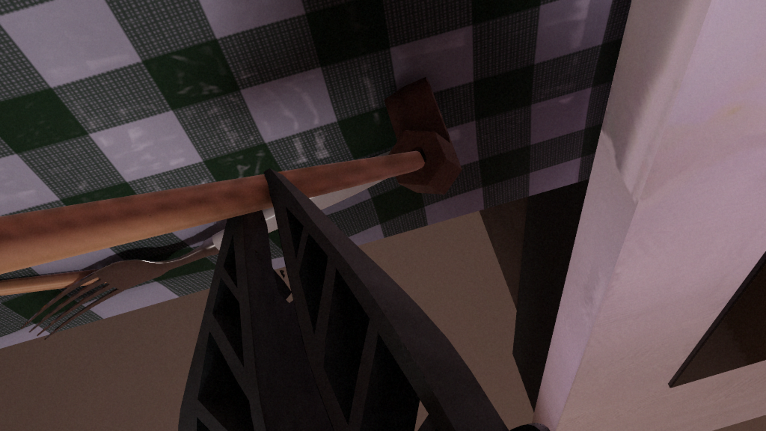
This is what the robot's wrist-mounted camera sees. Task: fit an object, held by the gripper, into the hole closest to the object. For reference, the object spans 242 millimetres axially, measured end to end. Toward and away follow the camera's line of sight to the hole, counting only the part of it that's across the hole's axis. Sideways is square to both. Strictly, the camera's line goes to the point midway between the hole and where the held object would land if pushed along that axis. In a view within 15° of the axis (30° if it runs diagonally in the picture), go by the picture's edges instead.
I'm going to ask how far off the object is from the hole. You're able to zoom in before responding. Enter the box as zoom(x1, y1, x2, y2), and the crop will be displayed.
zoom(380, 110, 480, 210)
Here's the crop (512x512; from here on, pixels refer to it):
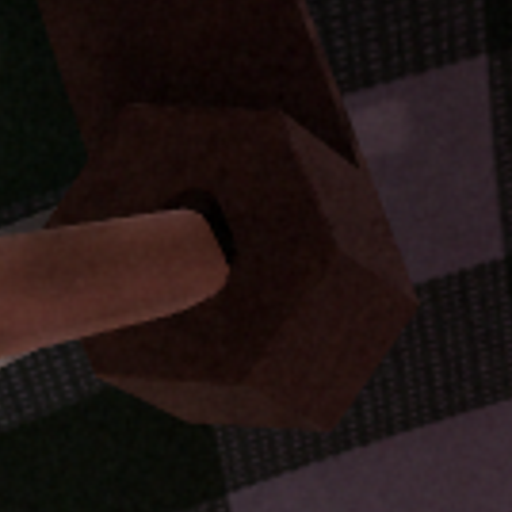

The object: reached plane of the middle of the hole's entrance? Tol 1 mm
No

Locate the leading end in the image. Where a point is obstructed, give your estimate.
[181, 261]

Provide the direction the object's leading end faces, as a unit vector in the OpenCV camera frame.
[0.28, -0.12, 0.95]

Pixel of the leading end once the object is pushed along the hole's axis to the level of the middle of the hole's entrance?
[235, 293]

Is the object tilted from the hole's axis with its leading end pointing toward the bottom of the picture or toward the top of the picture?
Up

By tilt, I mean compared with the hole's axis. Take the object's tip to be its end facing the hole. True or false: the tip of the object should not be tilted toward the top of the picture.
True

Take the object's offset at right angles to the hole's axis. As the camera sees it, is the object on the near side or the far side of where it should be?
the near side

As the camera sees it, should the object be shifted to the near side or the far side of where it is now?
the far side

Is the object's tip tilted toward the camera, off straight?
No.

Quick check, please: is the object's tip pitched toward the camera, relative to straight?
No

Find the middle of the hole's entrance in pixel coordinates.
[184, 242]
